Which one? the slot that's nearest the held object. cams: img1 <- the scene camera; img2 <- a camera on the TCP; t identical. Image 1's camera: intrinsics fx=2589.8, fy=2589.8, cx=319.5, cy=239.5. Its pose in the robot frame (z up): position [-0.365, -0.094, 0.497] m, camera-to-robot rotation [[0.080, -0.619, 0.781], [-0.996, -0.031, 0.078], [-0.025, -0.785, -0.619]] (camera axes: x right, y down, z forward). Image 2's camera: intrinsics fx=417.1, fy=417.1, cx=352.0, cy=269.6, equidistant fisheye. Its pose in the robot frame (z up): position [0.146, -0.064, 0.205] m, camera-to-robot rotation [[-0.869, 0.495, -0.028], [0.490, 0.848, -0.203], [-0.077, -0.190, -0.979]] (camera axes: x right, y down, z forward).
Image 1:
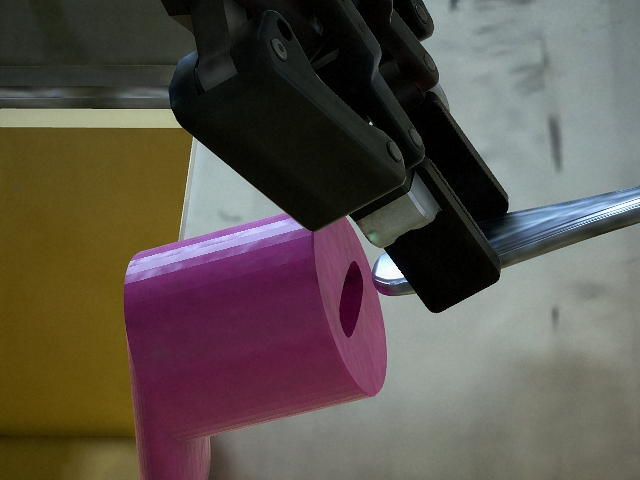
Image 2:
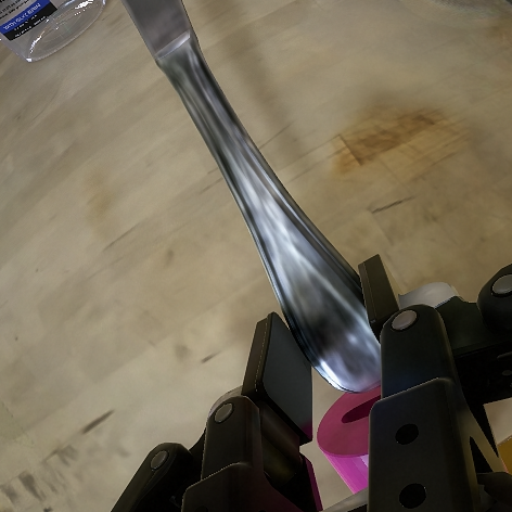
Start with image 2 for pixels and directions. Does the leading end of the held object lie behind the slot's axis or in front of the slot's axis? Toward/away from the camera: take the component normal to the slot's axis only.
in front

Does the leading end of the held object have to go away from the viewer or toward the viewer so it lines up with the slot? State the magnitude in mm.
away, 6.1 mm

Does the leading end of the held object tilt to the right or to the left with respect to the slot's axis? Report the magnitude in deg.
right, 1°
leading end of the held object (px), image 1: (372, 276)
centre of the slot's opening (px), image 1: (351, 298)
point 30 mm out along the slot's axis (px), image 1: (459, 270)
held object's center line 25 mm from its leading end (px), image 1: (463, 251)
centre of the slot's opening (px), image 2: (383, 401)
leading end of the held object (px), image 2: (377, 387)
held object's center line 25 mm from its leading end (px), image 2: (336, 321)
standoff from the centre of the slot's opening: 8.2 mm
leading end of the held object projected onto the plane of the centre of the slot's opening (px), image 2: (389, 407)
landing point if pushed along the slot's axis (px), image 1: (342, 284)

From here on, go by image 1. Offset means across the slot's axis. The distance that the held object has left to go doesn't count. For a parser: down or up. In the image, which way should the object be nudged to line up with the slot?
down
